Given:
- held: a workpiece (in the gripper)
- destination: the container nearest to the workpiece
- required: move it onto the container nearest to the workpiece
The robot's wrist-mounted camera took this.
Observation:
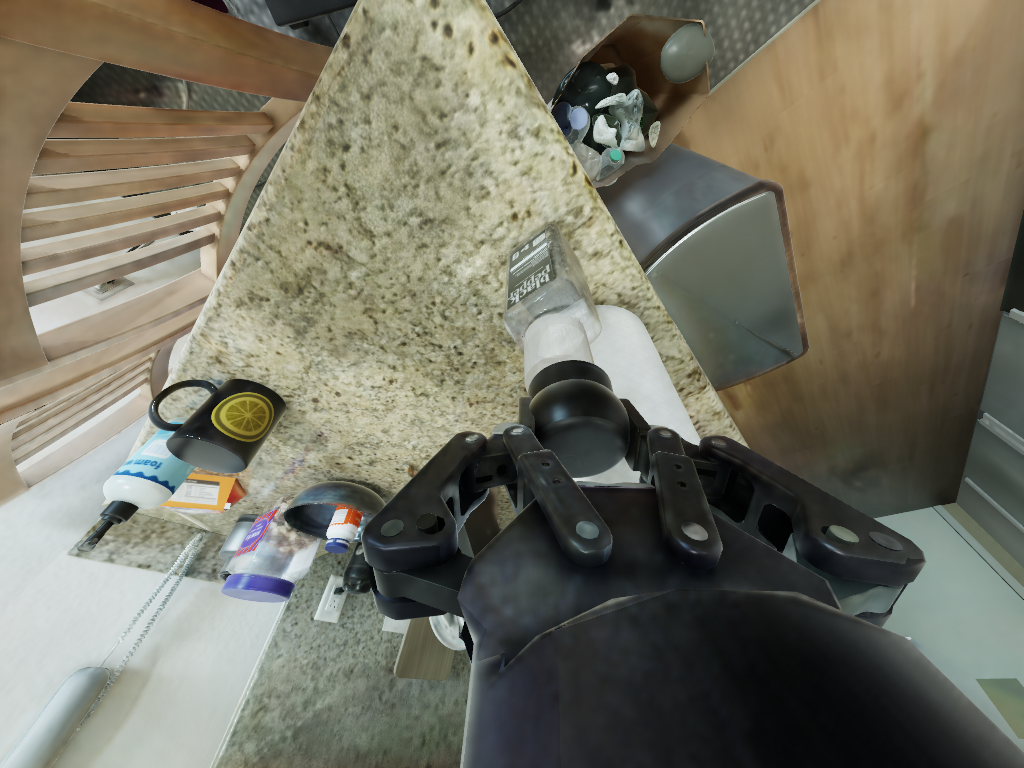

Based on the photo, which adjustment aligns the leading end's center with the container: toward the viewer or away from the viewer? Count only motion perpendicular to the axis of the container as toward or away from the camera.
Toward
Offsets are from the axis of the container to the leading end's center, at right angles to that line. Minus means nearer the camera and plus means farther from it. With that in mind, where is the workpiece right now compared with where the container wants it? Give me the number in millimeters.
+4.5 mm
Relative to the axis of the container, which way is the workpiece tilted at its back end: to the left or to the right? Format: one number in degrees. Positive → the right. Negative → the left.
0
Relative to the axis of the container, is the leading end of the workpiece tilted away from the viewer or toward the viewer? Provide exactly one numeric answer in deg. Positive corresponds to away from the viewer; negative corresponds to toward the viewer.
4
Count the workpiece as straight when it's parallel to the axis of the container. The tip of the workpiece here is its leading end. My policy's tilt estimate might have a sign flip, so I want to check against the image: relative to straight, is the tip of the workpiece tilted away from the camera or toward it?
The tip is tilted away from the camera.
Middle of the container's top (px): (560, 382)
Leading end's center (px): (569, 392)
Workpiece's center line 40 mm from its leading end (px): (578, 449)
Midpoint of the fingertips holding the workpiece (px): (570, 411)
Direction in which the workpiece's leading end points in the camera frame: [0.03, -0.65, 0.75]
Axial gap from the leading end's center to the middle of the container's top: 4.9 mm
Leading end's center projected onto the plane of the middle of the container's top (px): (568, 386)
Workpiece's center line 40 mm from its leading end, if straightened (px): (578, 452)
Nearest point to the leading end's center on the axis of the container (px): (561, 388)
